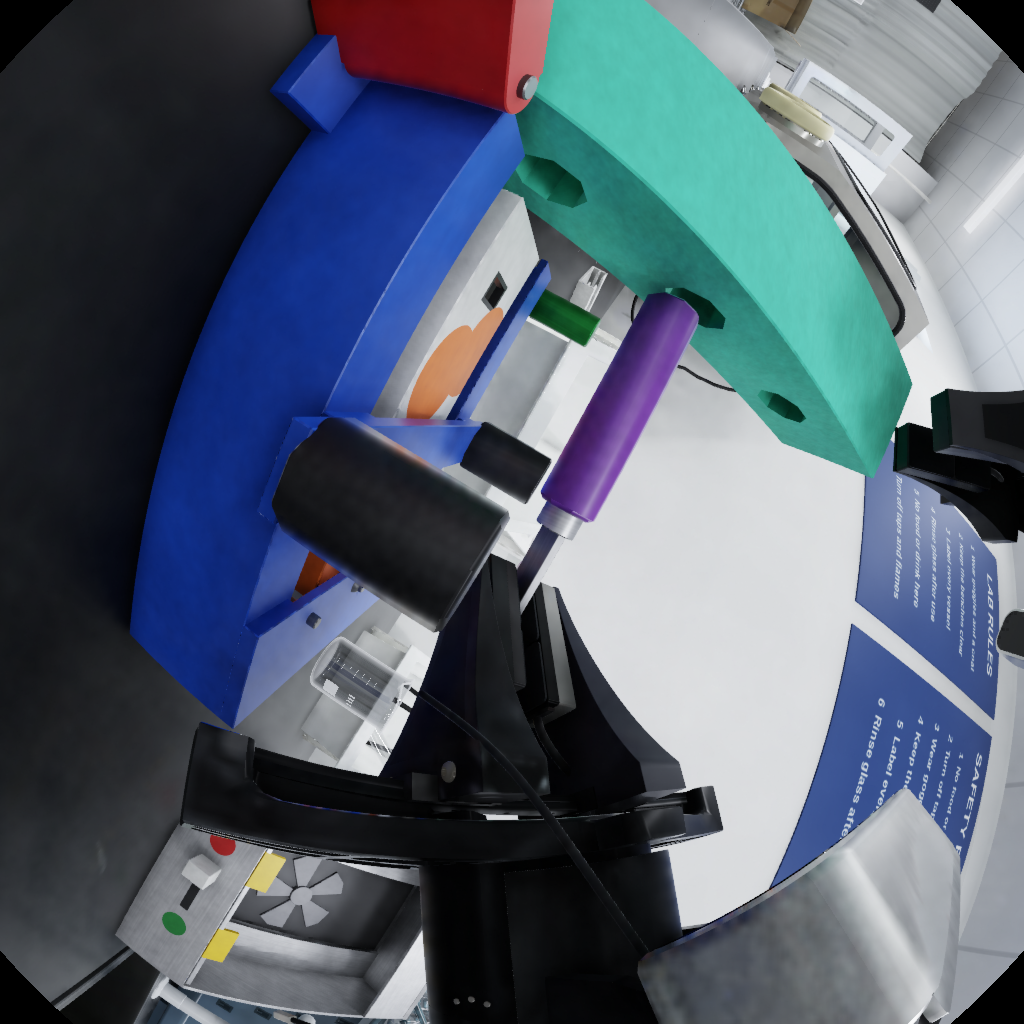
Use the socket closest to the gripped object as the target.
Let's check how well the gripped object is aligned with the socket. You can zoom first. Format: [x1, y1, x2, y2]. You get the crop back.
[480, 230, 750, 500]
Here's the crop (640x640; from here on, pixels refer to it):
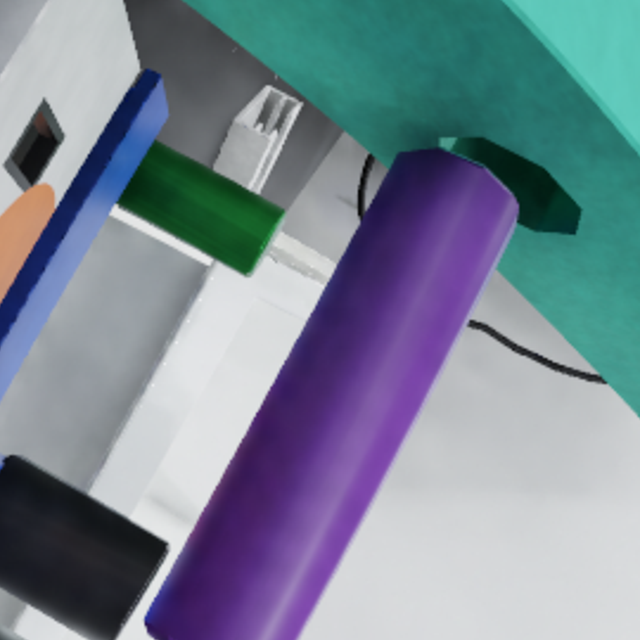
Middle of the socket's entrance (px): [509, 186]
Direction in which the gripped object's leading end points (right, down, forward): [0.48, -0.87, -0.10]
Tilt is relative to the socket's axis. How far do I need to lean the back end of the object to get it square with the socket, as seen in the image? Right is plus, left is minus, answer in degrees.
-2°
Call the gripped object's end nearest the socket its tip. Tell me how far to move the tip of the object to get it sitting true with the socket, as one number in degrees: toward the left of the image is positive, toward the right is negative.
-2°
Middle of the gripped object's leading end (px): [462, 182]
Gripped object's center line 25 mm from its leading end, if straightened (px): [377, 328]
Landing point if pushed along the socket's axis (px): [469, 168]
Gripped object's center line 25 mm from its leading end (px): [385, 329]
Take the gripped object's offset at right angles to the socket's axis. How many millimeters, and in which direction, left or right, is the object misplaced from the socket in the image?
6 mm, left
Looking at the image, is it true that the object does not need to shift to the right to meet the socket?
No
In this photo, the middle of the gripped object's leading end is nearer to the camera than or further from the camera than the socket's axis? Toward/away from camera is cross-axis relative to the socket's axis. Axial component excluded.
Further
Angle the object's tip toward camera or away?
toward
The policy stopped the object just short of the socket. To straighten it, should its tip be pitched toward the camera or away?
Its tip should be pitched toward the camera.
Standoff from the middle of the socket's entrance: 2 mm
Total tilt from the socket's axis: 4 deg
